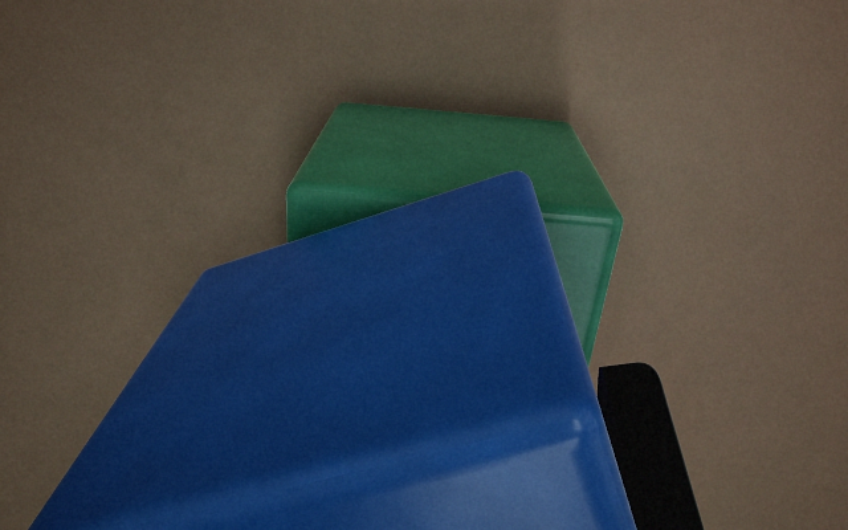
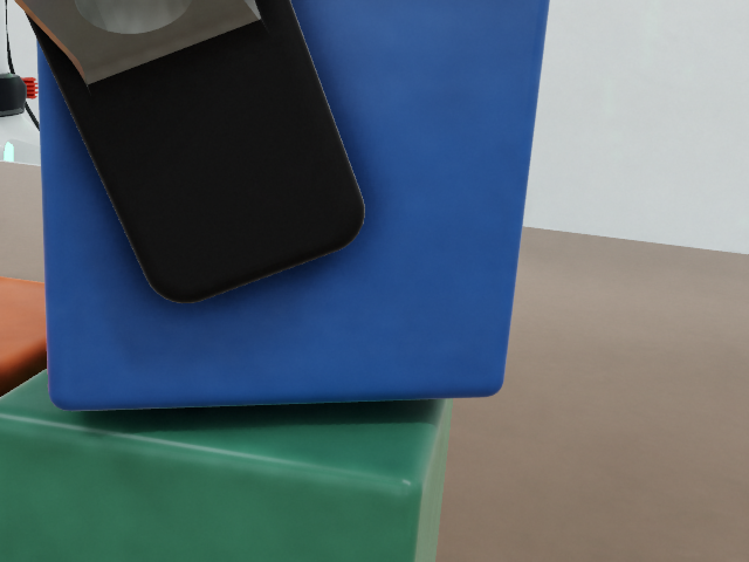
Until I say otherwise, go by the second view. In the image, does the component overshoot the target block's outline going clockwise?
No.
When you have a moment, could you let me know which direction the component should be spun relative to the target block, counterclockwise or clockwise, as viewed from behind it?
Clockwise
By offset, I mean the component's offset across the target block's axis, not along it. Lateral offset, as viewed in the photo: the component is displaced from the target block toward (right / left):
Right
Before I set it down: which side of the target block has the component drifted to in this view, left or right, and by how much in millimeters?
Right, 1 millimeter
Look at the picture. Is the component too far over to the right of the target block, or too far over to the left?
right
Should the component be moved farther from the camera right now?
No
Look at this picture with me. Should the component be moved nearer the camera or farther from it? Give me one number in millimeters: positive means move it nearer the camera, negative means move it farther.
+4 mm
